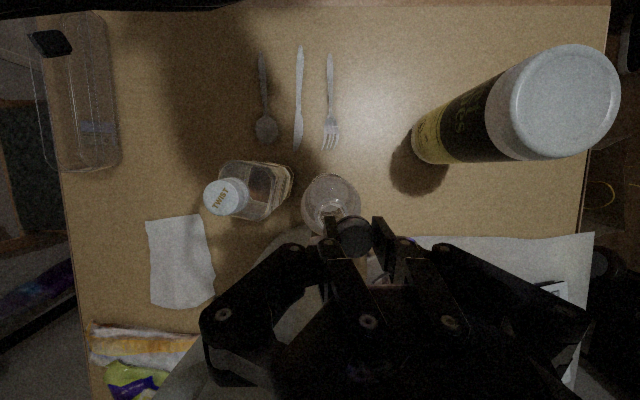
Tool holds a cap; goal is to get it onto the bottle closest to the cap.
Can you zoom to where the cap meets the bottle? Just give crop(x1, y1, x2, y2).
crop(290, 160, 400, 270)
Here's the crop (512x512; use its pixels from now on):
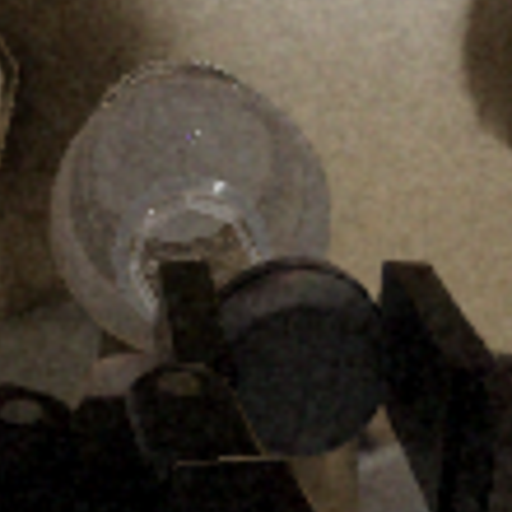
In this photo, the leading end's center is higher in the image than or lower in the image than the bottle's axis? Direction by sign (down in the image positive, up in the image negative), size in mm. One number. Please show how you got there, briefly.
Leading end at (289, 347), bottle at (193, 265)
Gap along the axis ≈ 39.0 mm
Pushed straight on, it lands at (265, 289)
Its miss has a component of 24.2 px down in the image
Scale that way ≈ 5.18 px/mm
Offset = 24.2 / 5.18 = 4.7 mm
Final answer: 4.7
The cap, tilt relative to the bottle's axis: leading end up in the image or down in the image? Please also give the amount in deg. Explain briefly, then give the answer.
Leading end at (289, 347)
10 mm back along its center line: (301, 377)
If it were straight, that would be at (297, 366)
The difference has a component of 11.7 px down in the image
At about 6.64 px/mm, that's 11.7 / 6.64 = 1.8 mm
Its back end leans asin(1.8 / 10) = 10° that way, so its leading end points up in the image
Final answer: up, 10°
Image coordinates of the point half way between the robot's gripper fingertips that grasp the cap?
(287, 319)
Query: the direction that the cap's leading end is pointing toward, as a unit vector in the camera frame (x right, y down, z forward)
[-0.04, -0.31, 0.95]
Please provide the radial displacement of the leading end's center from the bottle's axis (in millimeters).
14.6 mm
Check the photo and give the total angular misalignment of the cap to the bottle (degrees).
11°
